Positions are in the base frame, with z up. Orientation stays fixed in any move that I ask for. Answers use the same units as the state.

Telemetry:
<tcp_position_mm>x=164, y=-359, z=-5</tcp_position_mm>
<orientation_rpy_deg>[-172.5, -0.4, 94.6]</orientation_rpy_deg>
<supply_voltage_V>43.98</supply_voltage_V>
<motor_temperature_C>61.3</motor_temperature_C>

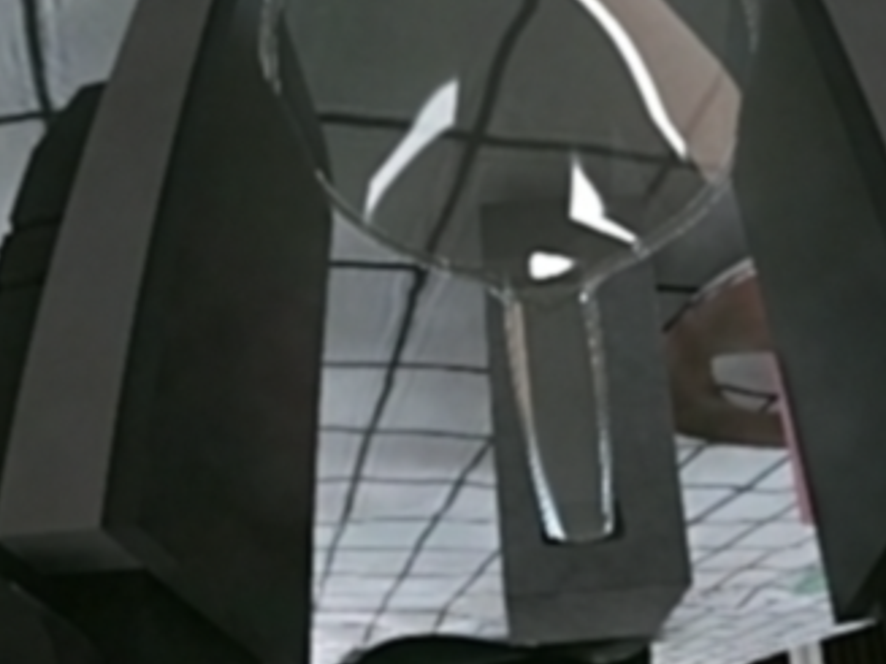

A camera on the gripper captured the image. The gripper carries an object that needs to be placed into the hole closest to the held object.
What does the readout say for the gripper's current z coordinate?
-5
